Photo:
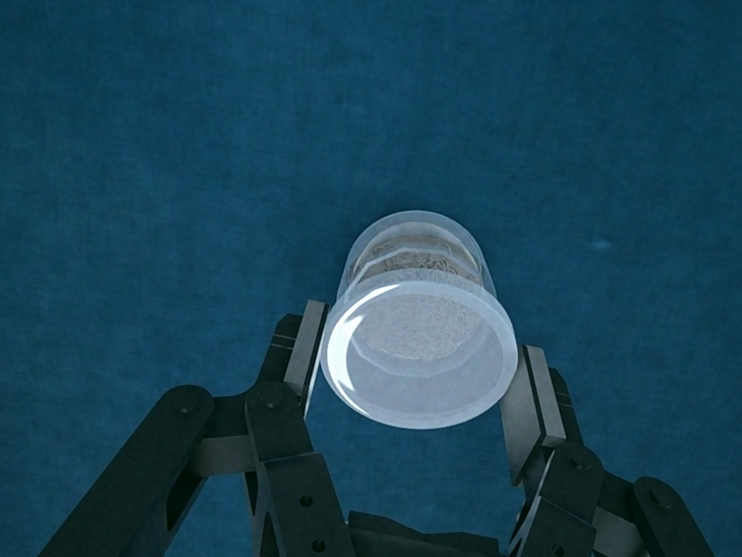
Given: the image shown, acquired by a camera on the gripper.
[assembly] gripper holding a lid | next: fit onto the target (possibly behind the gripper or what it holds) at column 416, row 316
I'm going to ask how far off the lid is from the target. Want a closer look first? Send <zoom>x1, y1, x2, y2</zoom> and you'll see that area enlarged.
<zoom>240, 190, 550, 500</zoom>
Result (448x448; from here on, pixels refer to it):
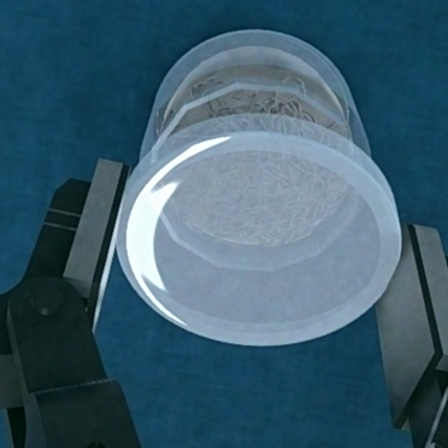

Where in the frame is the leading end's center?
(256,228)

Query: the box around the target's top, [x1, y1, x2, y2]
[149, 83, 361, 271]

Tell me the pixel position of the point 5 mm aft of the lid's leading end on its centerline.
(256,244)

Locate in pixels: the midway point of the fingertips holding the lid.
(257,231)

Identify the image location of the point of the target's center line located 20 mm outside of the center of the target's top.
(256,225)

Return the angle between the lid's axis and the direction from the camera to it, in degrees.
41.4°

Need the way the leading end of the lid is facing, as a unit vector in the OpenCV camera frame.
[0.08, -0.56, 0.82]

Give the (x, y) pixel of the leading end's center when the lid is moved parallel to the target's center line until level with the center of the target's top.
(254,173)

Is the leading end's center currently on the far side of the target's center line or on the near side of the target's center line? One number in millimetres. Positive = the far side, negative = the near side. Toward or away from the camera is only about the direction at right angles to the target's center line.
-2.6

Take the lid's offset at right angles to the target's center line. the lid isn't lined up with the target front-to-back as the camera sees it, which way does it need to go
back, away from the camera

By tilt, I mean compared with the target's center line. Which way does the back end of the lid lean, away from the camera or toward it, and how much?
Away from the camera, 9.5 degrees.

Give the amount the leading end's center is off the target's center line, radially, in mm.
2.6 mm
